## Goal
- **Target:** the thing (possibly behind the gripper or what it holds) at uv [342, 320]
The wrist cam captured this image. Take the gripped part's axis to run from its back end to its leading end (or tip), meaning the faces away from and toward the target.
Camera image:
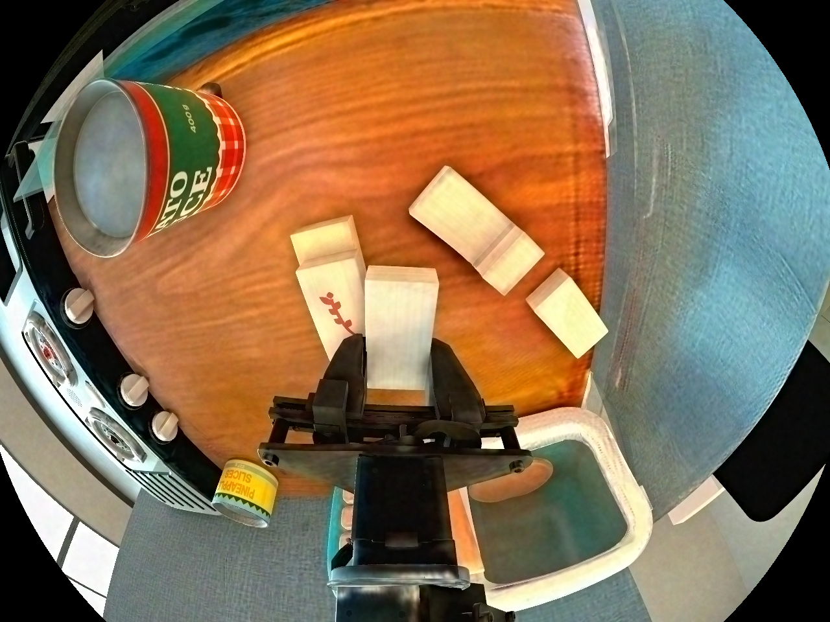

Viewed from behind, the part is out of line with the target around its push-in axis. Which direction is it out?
Clockwise
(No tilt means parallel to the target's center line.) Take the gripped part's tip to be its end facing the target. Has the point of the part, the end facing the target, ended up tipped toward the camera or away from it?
Toward the camera
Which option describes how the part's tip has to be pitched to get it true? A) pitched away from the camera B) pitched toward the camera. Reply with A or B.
A
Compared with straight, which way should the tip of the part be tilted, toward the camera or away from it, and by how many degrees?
Away from the camera, 2°
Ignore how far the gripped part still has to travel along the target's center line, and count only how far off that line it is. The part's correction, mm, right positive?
-28 mm
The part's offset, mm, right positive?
28 mm
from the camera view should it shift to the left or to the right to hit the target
to the left
